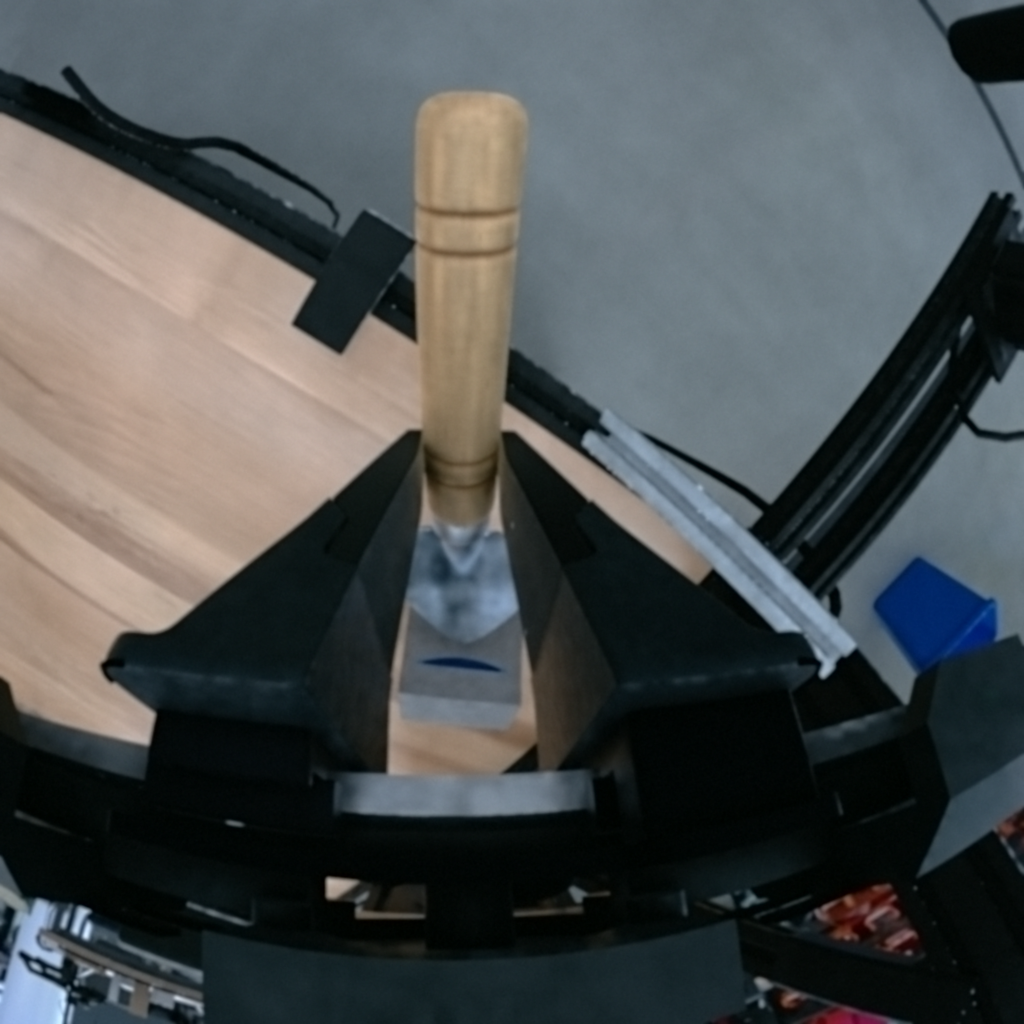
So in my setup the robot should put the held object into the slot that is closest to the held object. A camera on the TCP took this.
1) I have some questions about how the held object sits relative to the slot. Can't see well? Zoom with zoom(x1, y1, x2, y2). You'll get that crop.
zoom(320, 360, 650, 690)
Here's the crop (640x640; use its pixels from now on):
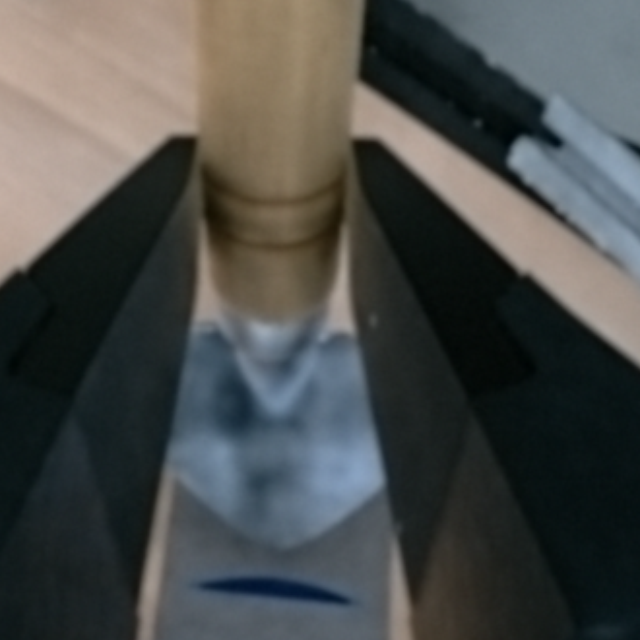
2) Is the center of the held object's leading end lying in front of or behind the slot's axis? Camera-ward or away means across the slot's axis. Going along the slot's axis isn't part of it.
behind
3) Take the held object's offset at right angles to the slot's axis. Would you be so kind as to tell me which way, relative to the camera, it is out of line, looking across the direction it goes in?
Away from the camera
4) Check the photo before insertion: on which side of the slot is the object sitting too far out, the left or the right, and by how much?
The left, 1 mm
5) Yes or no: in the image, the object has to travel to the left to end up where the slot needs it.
No
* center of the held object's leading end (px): (278, 547)
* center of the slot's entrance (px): (275, 588)
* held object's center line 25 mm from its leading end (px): (277, 487)
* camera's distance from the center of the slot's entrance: 21.0 cm
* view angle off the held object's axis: 25°
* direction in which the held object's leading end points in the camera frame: [-0.08, 0.64, 0.76]
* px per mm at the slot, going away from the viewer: 4.3
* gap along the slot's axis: 14 mm
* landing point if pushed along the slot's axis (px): (272, 574)
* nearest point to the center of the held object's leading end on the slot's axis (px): (281, 560)
